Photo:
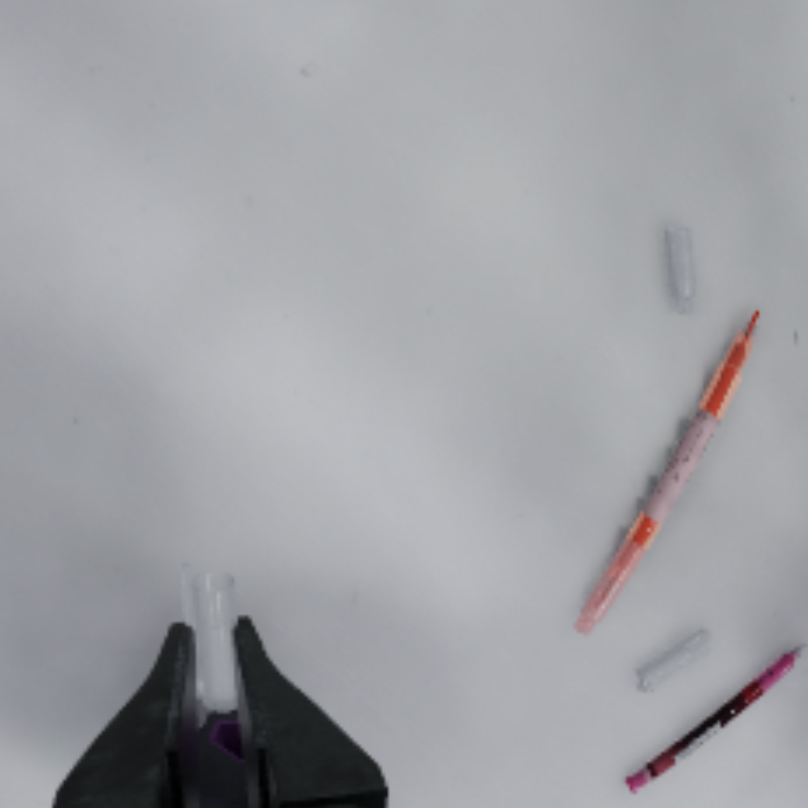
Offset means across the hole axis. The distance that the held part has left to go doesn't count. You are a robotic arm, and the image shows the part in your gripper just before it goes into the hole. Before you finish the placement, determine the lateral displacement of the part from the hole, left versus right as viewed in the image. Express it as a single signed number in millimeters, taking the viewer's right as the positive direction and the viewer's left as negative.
-7.3 mm
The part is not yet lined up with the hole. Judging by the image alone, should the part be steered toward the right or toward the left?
Toward the right
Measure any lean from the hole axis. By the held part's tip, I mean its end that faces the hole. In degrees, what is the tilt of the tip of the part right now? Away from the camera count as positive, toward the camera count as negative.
-15°
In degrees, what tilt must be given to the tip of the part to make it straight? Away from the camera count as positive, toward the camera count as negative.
+15°
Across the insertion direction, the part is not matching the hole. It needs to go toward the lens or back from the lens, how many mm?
Toward the lens, 2.1 mm.
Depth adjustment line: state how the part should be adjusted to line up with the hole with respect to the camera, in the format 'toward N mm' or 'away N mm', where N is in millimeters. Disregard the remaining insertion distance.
toward 2.1 mm
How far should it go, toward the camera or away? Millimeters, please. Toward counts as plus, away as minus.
+2.1 mm
